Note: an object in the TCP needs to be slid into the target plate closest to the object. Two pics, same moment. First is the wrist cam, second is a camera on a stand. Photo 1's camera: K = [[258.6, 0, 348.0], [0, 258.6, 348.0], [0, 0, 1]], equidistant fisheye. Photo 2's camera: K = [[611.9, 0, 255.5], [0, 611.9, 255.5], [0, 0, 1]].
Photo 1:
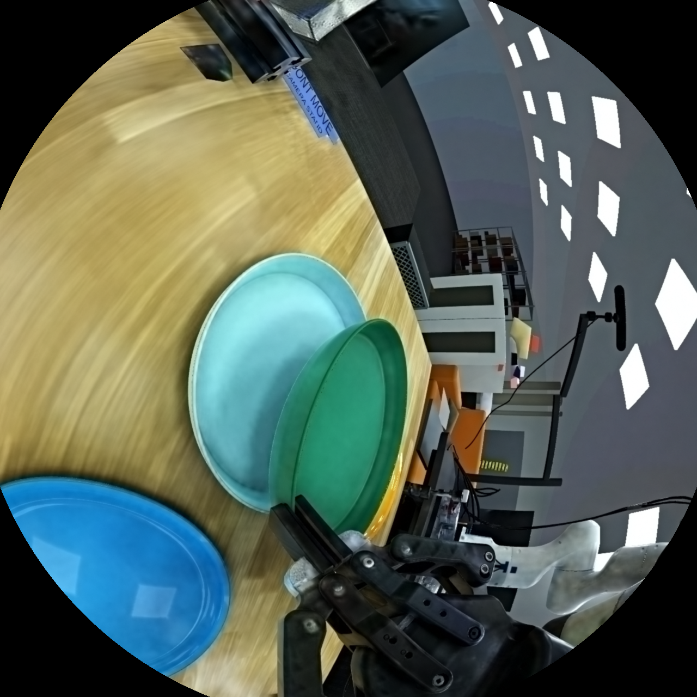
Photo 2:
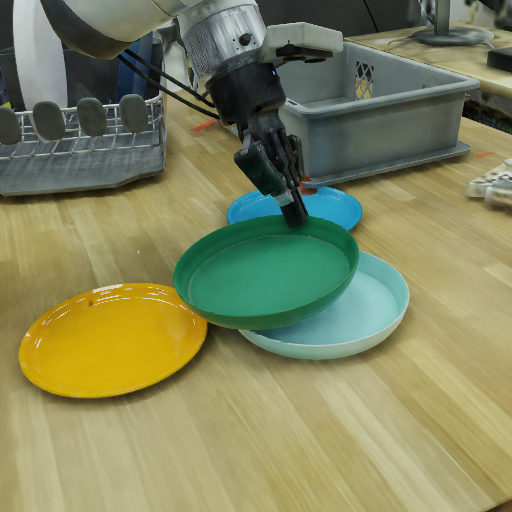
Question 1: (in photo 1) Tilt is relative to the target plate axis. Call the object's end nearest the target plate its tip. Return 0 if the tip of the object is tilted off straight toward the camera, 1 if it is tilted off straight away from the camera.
0

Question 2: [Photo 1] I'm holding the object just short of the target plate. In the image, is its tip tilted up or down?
Up

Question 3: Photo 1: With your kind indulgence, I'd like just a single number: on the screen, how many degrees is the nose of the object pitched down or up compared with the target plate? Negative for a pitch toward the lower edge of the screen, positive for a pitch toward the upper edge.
+3°

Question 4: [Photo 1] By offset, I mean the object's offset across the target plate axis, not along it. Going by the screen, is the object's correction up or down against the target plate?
The correction is up on the screen.

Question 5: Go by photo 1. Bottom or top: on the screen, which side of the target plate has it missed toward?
bottom

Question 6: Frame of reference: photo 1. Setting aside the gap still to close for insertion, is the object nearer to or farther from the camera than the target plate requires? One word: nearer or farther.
farther

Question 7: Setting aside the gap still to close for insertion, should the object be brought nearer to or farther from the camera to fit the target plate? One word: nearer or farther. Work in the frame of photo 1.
nearer

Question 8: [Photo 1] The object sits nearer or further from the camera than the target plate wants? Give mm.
Further, 30 mm.
